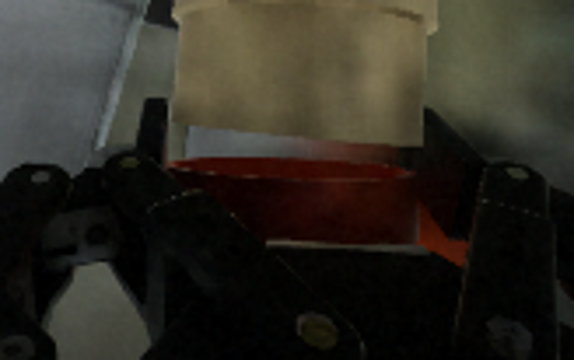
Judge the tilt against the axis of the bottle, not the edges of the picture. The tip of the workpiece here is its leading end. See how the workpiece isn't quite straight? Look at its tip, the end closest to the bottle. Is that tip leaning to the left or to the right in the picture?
Left
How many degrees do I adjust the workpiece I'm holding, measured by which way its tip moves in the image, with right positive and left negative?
4°
